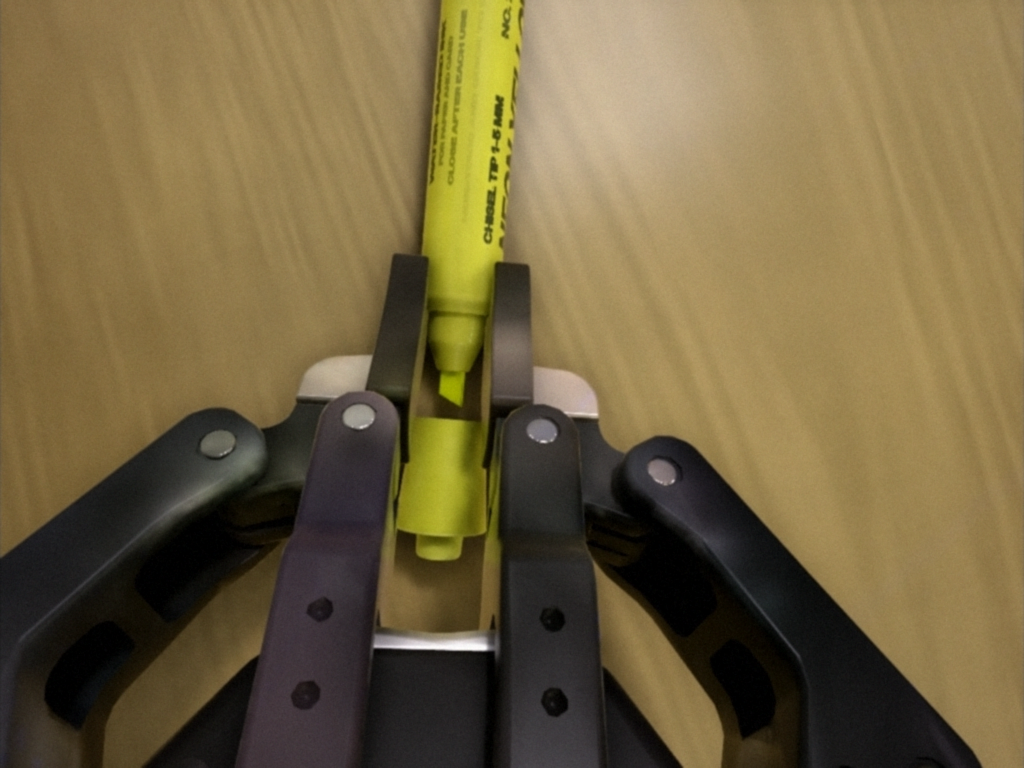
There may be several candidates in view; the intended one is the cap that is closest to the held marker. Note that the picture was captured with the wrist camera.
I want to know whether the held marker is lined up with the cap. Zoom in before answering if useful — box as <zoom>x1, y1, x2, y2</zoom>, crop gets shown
<zoom>340, 250, 540, 450</zoom>
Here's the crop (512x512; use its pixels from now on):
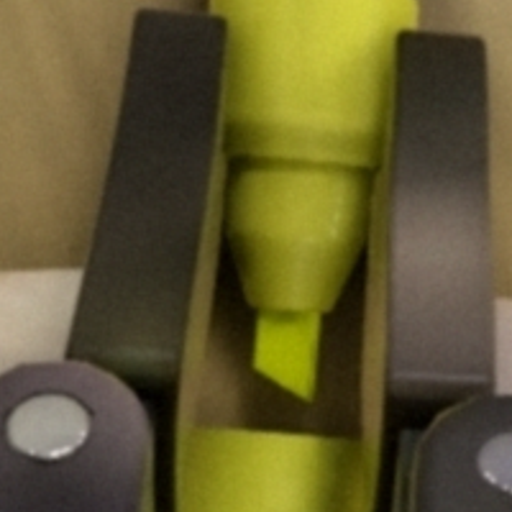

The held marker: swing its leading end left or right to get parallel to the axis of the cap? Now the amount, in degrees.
0°

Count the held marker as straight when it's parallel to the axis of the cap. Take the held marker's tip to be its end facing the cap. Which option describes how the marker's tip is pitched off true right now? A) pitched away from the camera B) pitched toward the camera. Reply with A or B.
A

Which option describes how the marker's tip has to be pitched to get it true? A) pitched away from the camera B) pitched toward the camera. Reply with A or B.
B

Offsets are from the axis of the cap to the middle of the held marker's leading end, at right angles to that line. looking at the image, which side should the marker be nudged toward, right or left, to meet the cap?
left
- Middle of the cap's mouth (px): (281, 434)
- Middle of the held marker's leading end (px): (293, 399)
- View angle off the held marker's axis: 84°
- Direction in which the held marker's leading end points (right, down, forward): [-0.09, 0.99, 0.06]
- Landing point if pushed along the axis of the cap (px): (290, 435)
